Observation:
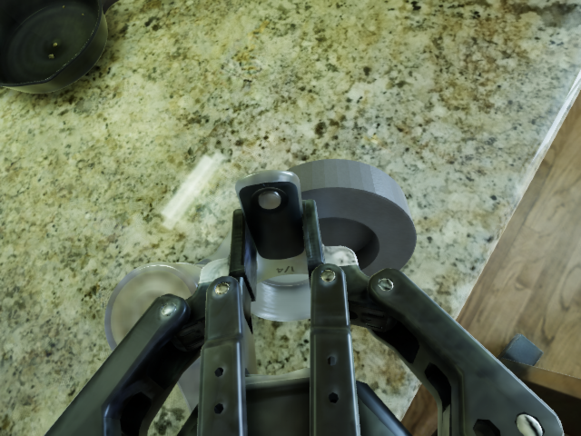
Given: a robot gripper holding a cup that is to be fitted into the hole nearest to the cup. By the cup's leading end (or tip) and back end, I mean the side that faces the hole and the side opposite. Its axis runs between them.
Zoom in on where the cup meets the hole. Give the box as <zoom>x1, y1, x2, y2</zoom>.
<zoom>180, 120, 450, 390</zoom>
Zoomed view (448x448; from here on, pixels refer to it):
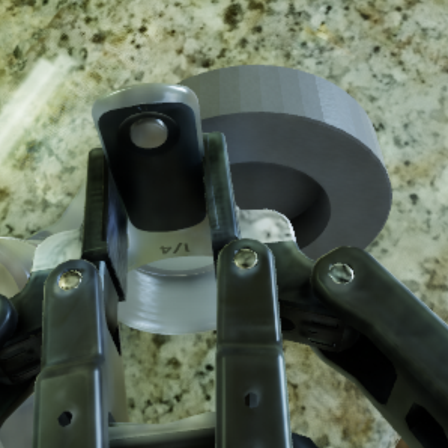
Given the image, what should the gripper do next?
Swing the cup's back end 6° to the left and 2° toward the viewer, pivoting on its leading end. Move the cup 26.8 mm to the right and 4.4 mm toward the viewer. Then push it straight in.
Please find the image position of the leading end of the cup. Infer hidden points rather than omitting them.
(182, 239)
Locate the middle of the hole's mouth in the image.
(250, 216)
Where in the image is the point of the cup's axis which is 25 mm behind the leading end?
(186, 297)
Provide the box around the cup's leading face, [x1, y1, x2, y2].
[114, 197, 249, 275]
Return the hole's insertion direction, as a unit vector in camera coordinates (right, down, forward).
[0.04, -0.72, 0.69]
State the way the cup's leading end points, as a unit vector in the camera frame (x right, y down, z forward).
[-0.06, -0.74, 0.67]
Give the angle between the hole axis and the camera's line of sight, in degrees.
52°
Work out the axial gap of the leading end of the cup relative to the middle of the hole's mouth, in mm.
8.1 mm
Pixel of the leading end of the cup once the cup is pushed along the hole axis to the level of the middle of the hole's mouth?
(183, 223)
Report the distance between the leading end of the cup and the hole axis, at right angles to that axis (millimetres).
27.2 mm
